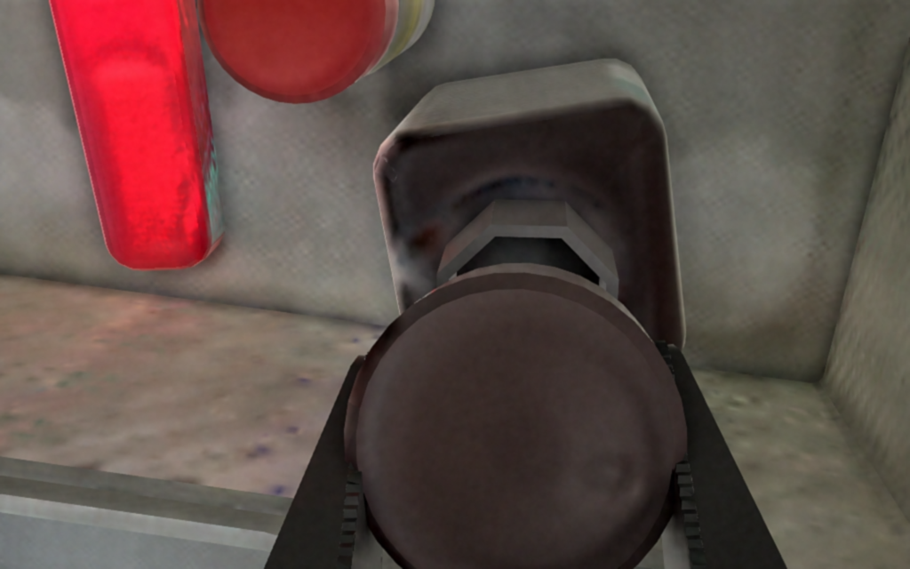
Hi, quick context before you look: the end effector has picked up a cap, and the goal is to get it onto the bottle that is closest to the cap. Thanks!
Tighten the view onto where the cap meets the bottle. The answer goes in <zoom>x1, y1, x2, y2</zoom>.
<zoom>290, 69, 790, 569</zoom>
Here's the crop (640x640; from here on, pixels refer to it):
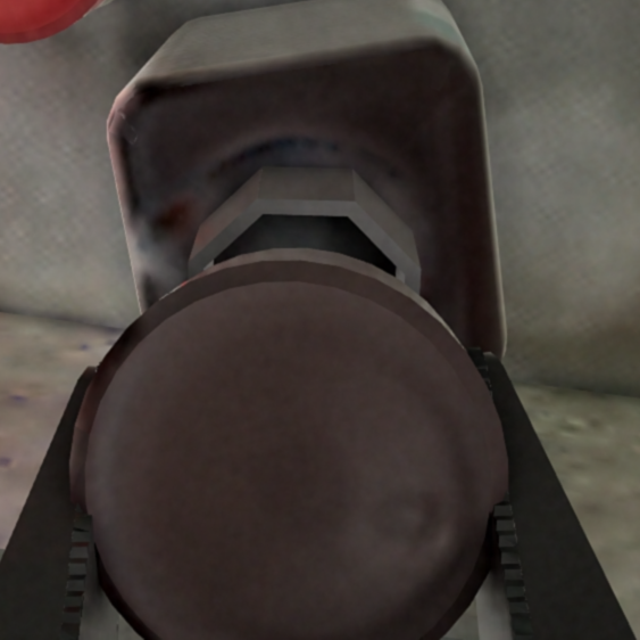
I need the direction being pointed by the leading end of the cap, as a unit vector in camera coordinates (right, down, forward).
[0.08, -0.07, 0.99]
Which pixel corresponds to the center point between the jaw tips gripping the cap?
(288, 367)
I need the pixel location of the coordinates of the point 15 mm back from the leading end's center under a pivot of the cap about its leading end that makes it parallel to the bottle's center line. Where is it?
(288, 542)
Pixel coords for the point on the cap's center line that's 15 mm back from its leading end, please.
(290, 483)
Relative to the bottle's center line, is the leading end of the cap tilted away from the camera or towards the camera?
Away
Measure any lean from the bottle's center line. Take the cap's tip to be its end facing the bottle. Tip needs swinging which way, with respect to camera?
Toward the camera.
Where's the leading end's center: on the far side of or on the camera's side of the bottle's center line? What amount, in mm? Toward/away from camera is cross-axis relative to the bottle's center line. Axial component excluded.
Far side, 0.4 mm
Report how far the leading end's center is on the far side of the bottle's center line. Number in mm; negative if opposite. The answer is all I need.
0.4
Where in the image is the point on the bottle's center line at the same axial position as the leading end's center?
(296, 431)
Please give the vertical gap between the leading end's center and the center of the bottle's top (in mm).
25.2 mm
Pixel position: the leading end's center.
(293, 435)
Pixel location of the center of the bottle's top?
(302, 310)
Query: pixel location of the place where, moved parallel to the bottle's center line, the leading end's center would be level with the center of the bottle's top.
(300, 314)
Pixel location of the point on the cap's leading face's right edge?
(484, 446)
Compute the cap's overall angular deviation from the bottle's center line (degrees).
14.6°
